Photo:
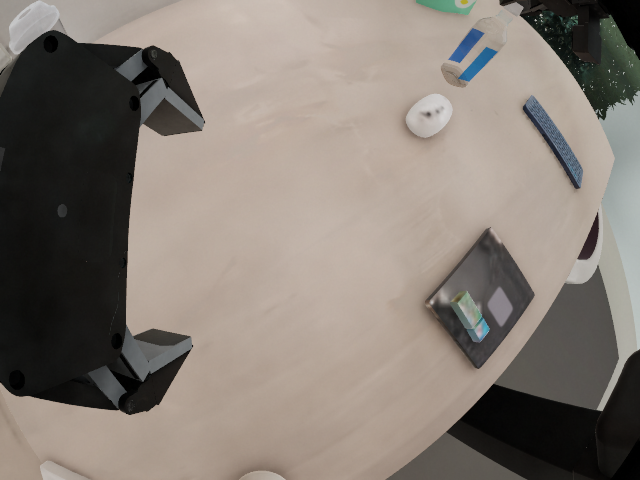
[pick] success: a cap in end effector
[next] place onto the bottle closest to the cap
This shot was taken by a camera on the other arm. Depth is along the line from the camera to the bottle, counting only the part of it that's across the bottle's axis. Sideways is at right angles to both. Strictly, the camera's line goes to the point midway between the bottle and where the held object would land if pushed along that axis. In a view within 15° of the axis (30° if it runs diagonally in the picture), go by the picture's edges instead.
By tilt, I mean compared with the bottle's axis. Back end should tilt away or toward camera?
toward
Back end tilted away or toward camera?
away
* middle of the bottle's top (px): (506, 14)
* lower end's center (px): (510, 12)
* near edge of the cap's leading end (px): (509, 12)
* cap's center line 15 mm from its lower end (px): (513, 6)
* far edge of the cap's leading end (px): (510, 12)
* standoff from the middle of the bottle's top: 0.88 cm
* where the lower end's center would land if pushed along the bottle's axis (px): (507, 15)
